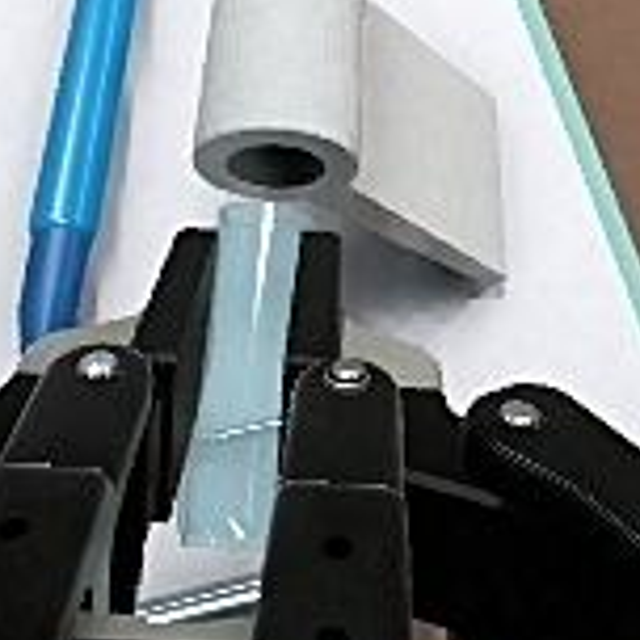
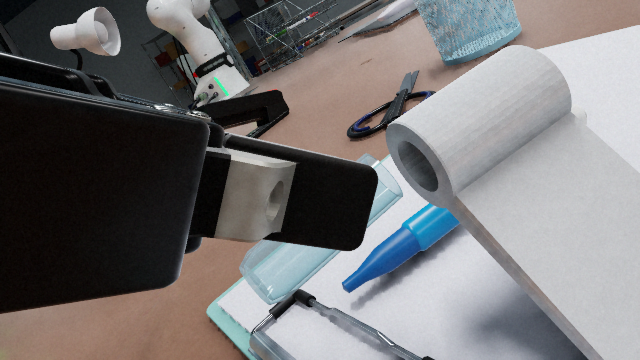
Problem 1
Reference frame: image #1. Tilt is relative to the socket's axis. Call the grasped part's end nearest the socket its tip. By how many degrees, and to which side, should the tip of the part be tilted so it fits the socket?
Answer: 1.6° to the left

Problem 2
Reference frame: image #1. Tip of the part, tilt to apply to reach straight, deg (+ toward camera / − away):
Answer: -7.6°

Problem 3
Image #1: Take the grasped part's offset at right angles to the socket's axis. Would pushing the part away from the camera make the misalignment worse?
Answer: No

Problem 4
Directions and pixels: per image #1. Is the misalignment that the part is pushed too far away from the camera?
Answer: No
